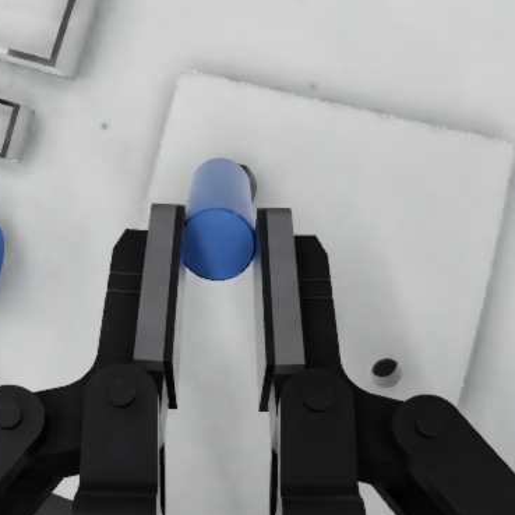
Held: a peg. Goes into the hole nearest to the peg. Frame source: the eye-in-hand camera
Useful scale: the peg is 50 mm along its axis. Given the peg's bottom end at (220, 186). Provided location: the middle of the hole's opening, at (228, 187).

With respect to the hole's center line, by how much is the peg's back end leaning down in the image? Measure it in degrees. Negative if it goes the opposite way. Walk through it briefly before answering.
Leading end at (220, 186)
50 mm back along its center line: (218, 245)
If it were straight, that would be at (184, 176)
The difference has a component of 68.8 px down in the image
At about 4.89 px/mm, that's 68.8 / 4.89 = 14.1 mm
Its back end leans asin(14.1 / 50) = 16° that way, so its leading end points up in the image
=> 16

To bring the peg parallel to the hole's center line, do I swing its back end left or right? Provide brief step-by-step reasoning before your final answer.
Leading end at (220, 186)
50 mm back along its center line: (218, 245)
If it were straight, that would be at (184, 176)
The difference has a component of 32.0 px right
At about 4.87 px/mm, that's 32.0 / 4.87 = 6.6 mm
Its back end leans asin(6.6 / 50) = 8° that way, so its leading end points left
=> left

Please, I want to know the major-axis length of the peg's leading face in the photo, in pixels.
59 px

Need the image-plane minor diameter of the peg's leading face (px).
56 px

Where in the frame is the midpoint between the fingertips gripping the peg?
(220, 258)

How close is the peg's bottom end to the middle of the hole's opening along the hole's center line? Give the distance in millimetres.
Hard to tell when looking along the axis: about 5 to 27 mm. A side view would settle it.

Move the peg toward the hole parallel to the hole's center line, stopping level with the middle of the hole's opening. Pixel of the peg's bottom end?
(229, 188)

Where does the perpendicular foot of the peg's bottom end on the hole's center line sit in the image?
(219, 185)
